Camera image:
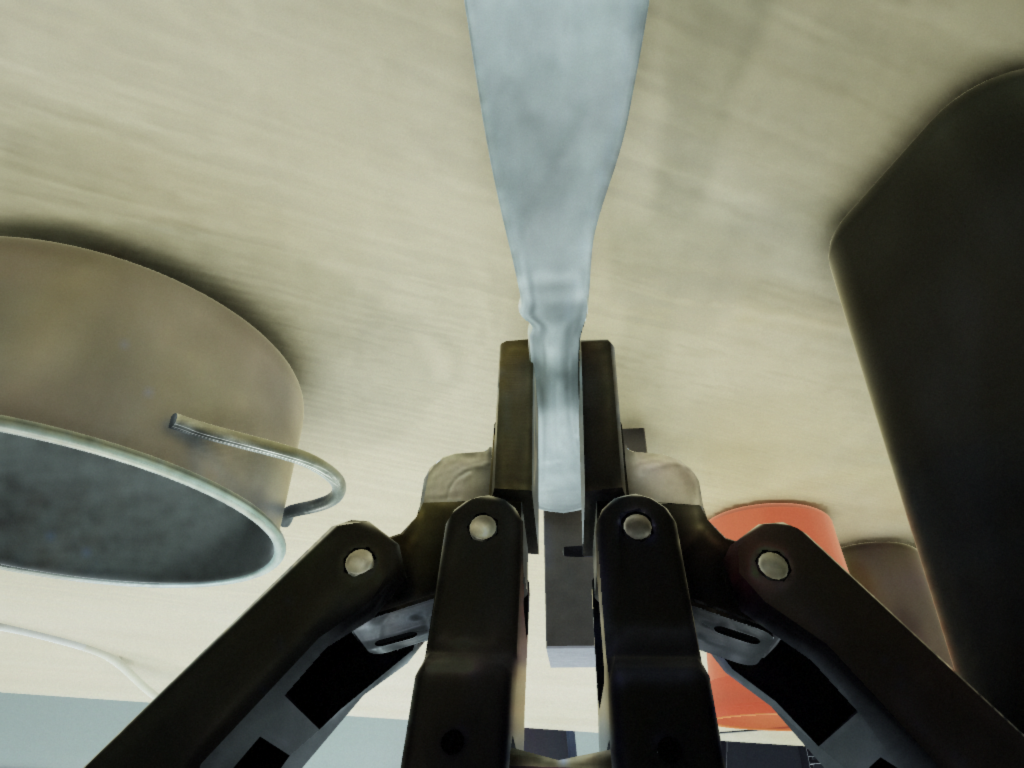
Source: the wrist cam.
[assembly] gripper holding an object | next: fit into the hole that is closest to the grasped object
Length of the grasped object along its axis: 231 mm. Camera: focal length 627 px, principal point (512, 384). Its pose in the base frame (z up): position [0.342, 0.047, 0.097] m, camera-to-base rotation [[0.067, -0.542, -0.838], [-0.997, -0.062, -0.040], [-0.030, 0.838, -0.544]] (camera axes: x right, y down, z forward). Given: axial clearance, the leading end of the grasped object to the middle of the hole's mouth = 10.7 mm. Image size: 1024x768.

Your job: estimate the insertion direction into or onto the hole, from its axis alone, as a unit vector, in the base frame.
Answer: [-0.99, -0.16, 0.00]
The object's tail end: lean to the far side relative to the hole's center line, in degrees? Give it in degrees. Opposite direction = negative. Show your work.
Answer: If it were straight, the object would be seen about 22° from end-on
It's seen about 19° from end-on
Its tail end leans 22 - 19 = 3° to the near side, so its leading end points to the far side
Answer: -3
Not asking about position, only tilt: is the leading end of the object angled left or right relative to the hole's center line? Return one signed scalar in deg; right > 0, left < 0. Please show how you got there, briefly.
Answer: Leading end at (562, 509)
50 mm back along its center line: (560, 444)
If it were straight, that would be at (558, 434)
The difference has a component of 2.3 px right
At about 3.98 px/mm, that's 2.3 / 3.98 = 0.6 mm
Its tail end leans asin(0.6 / 50) = 1° that way, so its leading end points left
Answer: -1
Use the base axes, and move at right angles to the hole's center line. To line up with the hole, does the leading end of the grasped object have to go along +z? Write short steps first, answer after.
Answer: Move right ≈ 10.4 mm, along [0.16, -0.99, 0.03]
Move to the far side ≈ -9.8 mm, along [0.00, -0.03, -1.00]
z: 10.4 × 0.03 + -9.8 × -1.0 = 10.1 mm
Answer: yes
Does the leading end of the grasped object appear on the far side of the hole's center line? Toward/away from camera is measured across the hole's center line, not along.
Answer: yes
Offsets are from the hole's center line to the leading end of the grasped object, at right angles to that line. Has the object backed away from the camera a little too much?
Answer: Yes
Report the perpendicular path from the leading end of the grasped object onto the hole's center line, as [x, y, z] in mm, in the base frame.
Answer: [1.6, -10.0, 10.1]
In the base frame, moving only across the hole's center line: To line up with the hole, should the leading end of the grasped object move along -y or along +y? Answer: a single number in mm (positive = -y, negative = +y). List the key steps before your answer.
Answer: Move right ≈ 10.4 mm, along [0.16, -0.99, 0.03]
Move to the far side ≈ -9.8 mm, along [0.00, -0.03, -1.00]
y: 10.4 × -0.99 + -9.8 × -0.03 = -10.0 mm
Answer: +10.0
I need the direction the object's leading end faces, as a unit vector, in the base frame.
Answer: [-0.99, -0.15, -0.05]
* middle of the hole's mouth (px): (595, 551)
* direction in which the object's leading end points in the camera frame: [0.08, 0.50, 0.86]
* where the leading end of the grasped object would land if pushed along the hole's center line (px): (563, 521)
